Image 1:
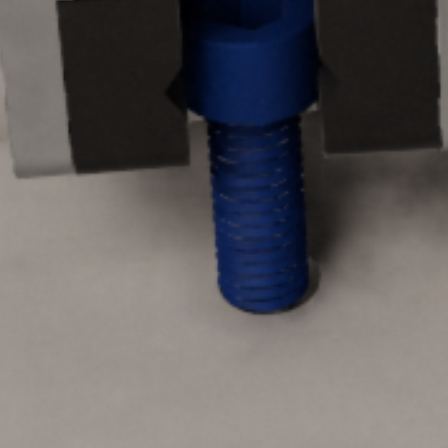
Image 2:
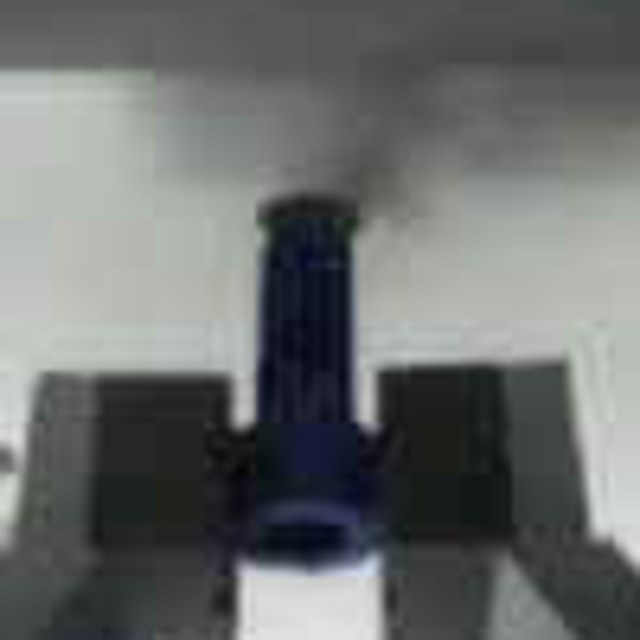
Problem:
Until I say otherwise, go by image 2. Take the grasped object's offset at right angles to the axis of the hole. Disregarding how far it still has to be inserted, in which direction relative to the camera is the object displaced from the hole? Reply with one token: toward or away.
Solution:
away
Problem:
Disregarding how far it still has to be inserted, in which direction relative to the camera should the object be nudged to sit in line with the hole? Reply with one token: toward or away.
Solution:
toward
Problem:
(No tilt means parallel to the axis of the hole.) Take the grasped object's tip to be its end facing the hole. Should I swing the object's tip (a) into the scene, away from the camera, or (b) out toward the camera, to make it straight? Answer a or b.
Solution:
b
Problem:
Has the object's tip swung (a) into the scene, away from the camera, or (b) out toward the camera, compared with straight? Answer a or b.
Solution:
a
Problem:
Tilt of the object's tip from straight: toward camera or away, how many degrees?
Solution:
Away, 9°
